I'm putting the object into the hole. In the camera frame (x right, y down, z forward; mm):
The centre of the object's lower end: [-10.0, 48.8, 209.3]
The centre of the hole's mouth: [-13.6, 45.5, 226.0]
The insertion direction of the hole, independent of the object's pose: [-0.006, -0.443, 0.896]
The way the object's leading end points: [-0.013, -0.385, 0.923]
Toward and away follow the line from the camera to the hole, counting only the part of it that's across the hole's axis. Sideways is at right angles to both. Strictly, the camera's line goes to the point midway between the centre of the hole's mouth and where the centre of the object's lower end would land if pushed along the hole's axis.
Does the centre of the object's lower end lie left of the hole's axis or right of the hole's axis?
right
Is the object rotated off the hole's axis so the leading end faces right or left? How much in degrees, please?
0.1 degrees left
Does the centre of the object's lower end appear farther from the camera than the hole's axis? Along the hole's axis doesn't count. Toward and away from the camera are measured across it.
no
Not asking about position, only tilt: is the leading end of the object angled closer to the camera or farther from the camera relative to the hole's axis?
farther
